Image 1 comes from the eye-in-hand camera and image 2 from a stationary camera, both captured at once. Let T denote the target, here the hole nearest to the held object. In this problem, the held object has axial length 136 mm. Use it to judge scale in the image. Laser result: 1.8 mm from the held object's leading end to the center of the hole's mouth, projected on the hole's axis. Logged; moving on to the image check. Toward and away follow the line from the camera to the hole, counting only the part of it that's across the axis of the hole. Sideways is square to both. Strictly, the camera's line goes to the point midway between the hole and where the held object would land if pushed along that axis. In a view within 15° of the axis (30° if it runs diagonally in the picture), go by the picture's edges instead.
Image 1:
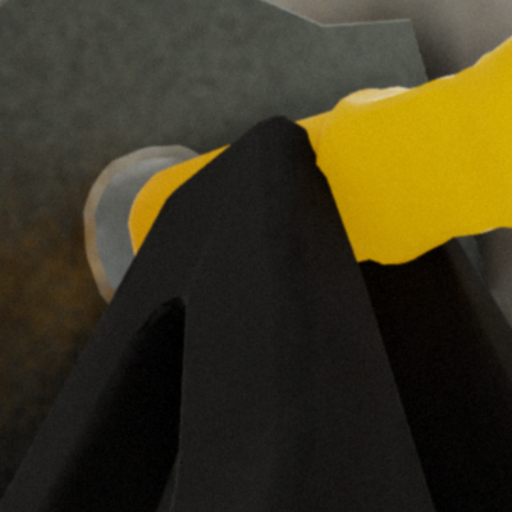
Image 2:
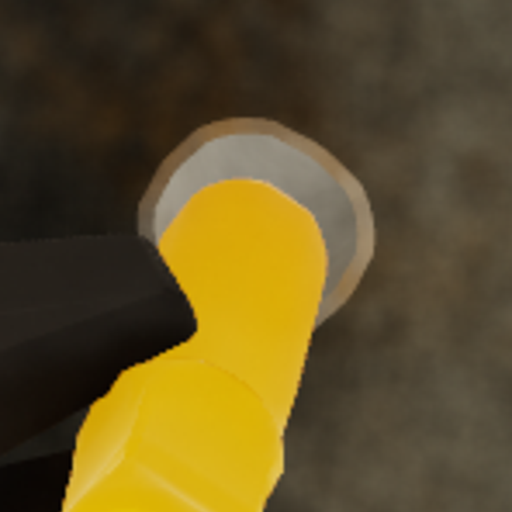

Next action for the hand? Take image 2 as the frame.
Swing the held object's tail end 3.8 degrees left, pivoting on its leading end. Then guide it straight in.
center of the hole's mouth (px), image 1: (163, 231)
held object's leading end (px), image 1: (173, 231)
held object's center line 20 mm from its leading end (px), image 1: (299, 197)
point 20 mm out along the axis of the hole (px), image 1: (272, 199)
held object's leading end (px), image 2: (248, 242)
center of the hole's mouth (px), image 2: (255, 230)
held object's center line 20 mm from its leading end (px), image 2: (207, 371)
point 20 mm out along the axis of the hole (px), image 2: (199, 344)
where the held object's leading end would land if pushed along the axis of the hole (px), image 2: (253, 232)
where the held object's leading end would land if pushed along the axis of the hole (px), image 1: (164, 234)
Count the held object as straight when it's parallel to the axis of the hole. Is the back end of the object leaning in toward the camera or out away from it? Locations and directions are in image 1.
away
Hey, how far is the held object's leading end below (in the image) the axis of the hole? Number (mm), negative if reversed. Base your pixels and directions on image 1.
+0.2
